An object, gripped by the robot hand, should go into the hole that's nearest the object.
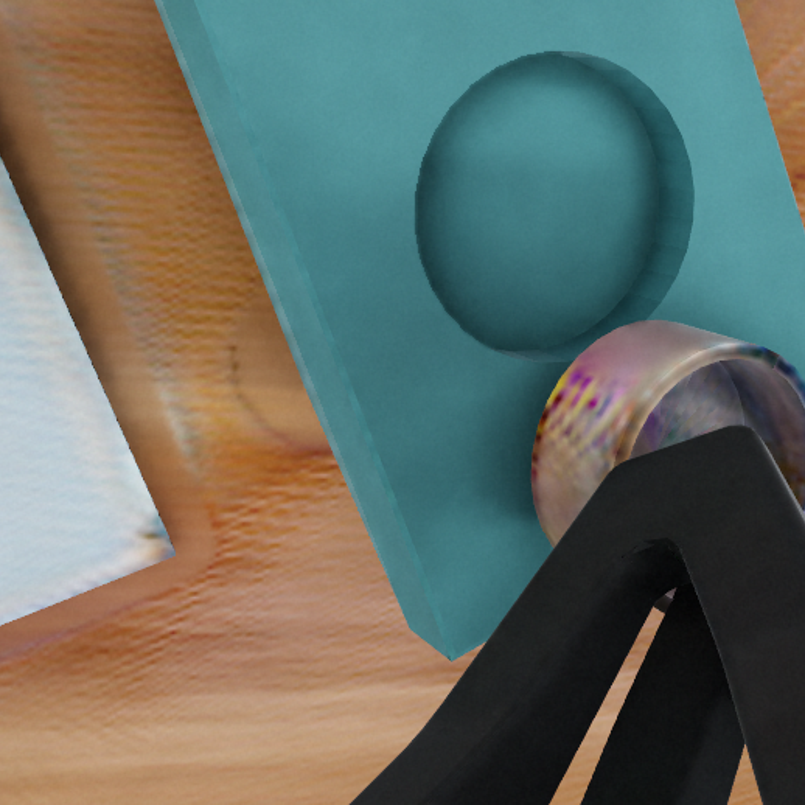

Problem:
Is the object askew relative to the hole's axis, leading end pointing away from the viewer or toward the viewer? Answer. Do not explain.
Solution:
toward
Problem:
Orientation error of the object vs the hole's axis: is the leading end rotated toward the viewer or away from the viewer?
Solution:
toward
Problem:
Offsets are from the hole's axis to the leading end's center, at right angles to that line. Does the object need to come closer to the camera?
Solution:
Yes.
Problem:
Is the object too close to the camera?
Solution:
No.
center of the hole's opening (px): (560, 207)
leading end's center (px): (641, 450)
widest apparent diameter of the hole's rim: 313 px
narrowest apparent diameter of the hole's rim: 277 px
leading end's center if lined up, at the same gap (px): (601, 215)
